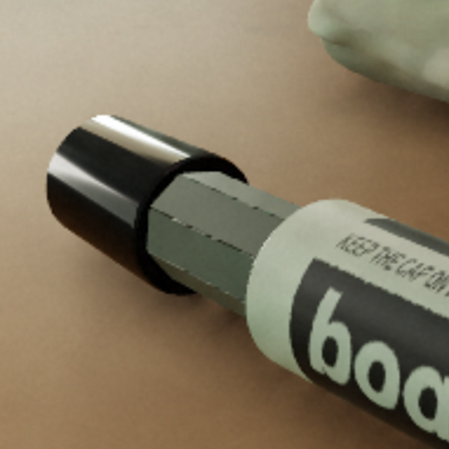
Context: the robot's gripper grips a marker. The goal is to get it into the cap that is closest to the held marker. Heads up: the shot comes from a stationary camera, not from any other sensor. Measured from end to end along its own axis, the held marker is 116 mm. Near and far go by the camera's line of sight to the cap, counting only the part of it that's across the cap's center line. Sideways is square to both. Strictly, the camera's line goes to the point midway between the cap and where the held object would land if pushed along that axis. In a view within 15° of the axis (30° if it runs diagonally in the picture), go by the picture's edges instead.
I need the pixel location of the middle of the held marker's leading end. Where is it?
(194, 225)
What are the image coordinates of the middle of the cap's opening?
(196, 226)
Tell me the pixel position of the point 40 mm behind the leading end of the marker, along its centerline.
(405, 324)
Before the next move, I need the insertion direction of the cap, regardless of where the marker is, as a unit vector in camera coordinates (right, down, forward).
[-0.52, -0.26, 0.81]
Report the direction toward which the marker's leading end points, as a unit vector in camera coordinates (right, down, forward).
[-0.51, -0.23, 0.83]
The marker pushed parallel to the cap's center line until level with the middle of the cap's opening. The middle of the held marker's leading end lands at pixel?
(180, 217)
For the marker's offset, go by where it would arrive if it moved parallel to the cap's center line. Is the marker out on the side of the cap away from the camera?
No
